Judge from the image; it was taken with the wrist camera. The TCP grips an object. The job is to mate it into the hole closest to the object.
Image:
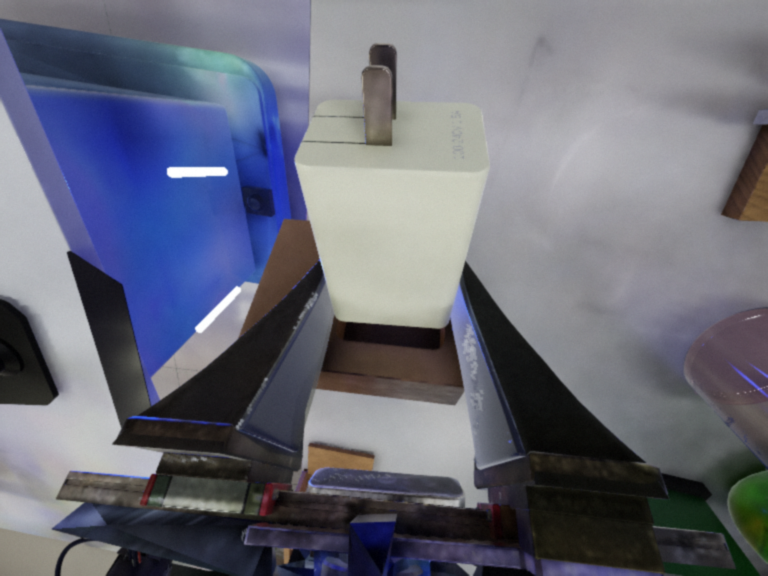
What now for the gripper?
Swing the object's rear end 5 deg to the near side, pivoting on its leading end. Shift the object 2 mm to the near side. Then slide it straight in.
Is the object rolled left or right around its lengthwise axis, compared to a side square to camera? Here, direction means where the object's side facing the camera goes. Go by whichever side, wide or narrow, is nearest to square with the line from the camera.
Left
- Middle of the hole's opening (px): [392, 309]
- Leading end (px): [393, 290]
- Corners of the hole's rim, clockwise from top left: [348, 273], [446, 281], [444, 350], [334, 339]
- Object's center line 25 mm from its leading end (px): [393, 247]
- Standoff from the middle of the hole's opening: 12 mm
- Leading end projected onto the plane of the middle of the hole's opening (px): [393, 305]
